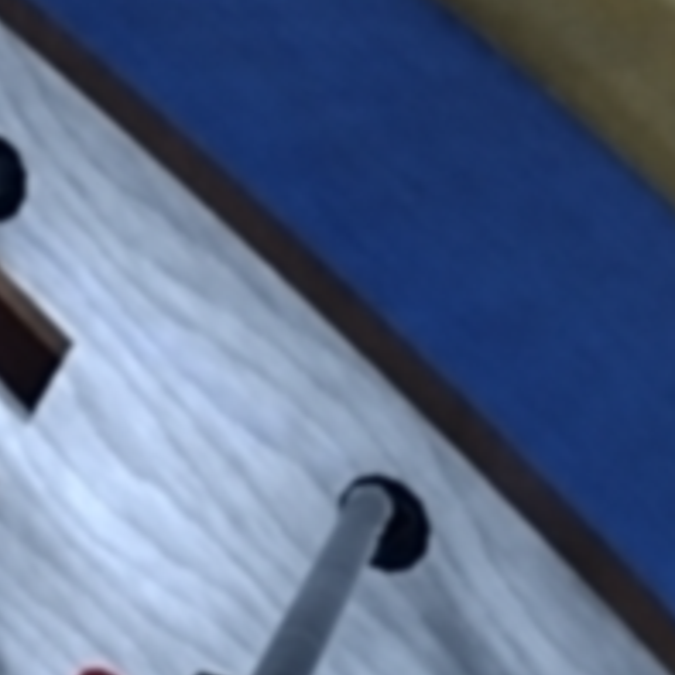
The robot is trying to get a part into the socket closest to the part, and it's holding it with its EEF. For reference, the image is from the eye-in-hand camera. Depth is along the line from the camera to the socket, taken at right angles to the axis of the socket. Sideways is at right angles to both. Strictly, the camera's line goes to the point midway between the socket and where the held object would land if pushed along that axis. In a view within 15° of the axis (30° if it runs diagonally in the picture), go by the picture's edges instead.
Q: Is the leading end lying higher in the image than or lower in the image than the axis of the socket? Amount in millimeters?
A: 2.8 mm higher

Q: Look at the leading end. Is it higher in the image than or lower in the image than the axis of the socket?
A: higher

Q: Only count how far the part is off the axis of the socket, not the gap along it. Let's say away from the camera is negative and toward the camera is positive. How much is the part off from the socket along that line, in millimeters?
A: +5.9 mm

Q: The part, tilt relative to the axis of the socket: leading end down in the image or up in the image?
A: up

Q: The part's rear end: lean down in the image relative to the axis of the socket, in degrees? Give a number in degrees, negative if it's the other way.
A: 14

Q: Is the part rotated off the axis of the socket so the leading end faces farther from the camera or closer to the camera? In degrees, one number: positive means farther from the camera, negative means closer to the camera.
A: 7

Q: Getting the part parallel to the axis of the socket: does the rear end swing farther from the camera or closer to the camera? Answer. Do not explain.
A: farther

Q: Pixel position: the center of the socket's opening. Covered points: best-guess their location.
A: (383, 524)

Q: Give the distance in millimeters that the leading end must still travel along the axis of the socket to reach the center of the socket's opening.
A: 6.5 mm

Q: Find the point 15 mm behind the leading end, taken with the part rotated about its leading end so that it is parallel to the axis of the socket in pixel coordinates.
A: (289, 552)

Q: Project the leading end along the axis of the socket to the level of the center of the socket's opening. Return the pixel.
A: (407, 470)

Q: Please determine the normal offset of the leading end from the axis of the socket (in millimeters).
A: 6.5
